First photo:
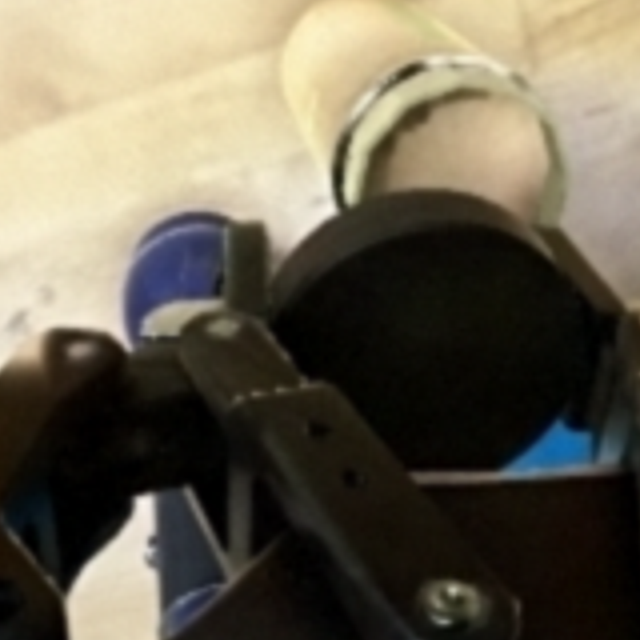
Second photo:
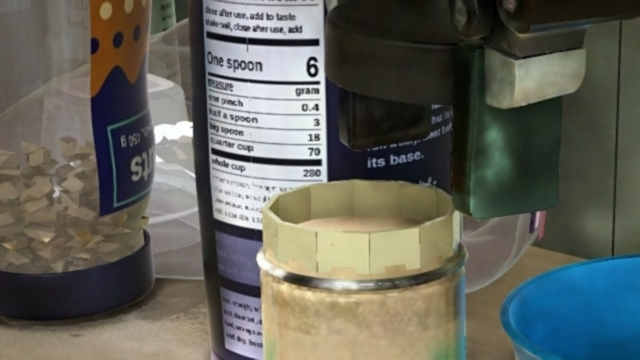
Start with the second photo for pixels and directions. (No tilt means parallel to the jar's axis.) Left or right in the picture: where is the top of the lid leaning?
Right
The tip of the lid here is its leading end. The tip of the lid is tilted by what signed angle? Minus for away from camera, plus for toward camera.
-3.4°
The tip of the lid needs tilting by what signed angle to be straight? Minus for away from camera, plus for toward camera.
+3.4°
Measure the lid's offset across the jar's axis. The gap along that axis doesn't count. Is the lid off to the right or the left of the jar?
It's off to the right.
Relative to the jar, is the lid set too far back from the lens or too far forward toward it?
Too far forward toward the lens, 9.5 mm.
